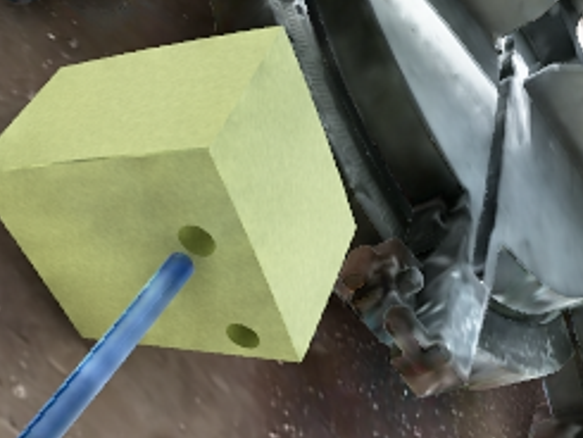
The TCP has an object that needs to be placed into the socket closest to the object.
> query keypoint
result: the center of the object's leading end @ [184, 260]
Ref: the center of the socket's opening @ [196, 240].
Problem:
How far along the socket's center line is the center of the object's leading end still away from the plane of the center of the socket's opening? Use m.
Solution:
0.003 m
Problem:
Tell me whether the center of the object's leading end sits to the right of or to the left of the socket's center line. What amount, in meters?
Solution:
0.000 m
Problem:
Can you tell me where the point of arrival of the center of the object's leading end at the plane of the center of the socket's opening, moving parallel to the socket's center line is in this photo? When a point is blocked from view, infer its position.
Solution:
[189, 252]
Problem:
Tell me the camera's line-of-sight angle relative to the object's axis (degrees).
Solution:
56.4
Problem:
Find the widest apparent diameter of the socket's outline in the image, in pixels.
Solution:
42
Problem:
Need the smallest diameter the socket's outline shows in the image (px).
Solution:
26
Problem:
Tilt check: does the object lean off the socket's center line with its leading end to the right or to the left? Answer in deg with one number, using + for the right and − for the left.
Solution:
7.0
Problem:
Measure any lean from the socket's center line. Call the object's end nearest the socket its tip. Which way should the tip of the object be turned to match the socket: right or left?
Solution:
Left
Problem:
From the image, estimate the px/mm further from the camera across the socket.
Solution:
2.3
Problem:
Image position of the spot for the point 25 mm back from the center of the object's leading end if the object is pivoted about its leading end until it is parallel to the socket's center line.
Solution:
[144, 328]
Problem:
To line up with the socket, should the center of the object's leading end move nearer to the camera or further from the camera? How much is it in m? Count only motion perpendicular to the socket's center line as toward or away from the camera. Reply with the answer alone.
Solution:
0.006 m nearer
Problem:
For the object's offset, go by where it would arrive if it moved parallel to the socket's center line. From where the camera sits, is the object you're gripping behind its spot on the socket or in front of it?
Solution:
Behind
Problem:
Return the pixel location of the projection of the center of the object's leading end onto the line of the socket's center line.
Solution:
[191, 249]
